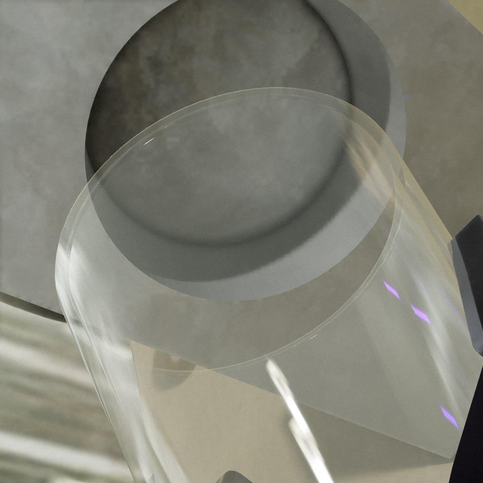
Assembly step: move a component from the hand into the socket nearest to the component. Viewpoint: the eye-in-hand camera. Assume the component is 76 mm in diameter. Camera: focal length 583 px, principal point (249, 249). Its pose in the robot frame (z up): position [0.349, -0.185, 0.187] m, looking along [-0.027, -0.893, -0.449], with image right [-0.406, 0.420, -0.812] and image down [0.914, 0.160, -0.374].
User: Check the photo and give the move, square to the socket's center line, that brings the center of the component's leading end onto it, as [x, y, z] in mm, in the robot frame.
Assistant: [-14.9, 5.2, -0.5]

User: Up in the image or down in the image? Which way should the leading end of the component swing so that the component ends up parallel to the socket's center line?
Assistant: down

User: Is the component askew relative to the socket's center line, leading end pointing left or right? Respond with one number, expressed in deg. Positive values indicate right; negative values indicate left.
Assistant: -5

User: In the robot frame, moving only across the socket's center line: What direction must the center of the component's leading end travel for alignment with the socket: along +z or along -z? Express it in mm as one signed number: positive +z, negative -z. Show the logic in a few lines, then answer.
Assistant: Move right ≈ 8.9 mm, along [-0.51, 0.18, -0.84]
Move down in the image ≈ -13.0 mm, along [0.79, -0.28, -0.54]
z: 8.9 × -0.84 + -13.0 × -0.54 = -0.5 mm
=> -0.5

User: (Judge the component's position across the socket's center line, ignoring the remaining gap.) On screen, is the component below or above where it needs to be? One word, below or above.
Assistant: below

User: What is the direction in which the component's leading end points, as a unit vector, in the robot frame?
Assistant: [-0.45, -0.87, 0.19]
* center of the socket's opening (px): (256, 160)
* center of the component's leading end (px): (243, 255)
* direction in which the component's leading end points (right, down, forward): [-0.34, -0.62, 0.70]
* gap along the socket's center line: 21.7 mm
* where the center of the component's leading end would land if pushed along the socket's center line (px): (220, 214)
